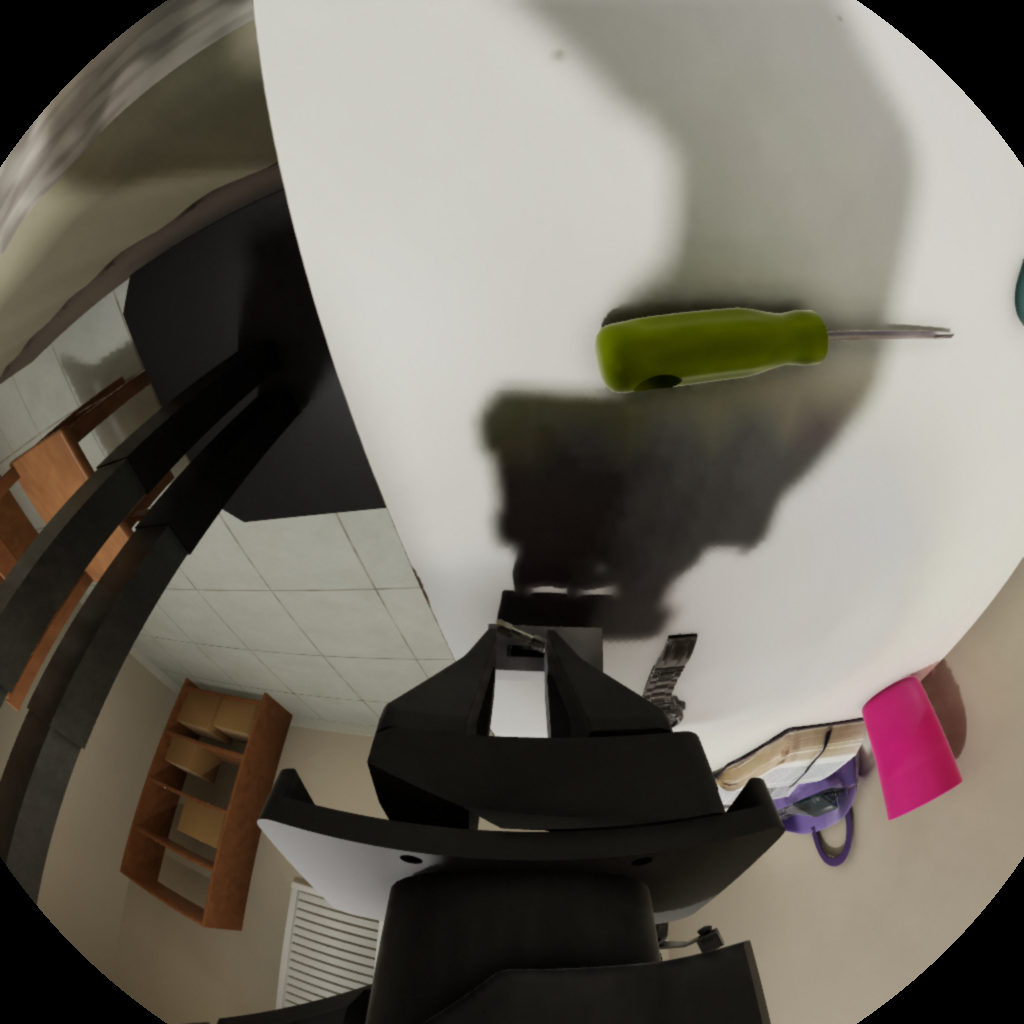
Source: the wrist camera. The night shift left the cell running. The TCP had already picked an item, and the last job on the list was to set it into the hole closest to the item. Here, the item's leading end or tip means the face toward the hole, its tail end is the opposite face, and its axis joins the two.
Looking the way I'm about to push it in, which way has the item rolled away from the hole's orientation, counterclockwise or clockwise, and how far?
Clockwise, 23°.

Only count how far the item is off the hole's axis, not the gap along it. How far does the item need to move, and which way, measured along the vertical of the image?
4 mm toward the bottom

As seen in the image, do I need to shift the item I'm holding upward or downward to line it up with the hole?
downward

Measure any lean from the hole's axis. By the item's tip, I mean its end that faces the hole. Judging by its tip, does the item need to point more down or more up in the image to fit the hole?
up

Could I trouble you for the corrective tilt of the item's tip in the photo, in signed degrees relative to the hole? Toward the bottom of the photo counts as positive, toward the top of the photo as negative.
-6°

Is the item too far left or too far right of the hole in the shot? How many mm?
Left, 7 mm

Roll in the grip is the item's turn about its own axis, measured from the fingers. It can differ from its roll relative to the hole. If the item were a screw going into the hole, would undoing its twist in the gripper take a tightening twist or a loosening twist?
It would take a loosening twist of 23 degrees.

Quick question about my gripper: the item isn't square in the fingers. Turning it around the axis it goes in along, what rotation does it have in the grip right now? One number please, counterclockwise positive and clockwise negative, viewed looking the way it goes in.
-23°
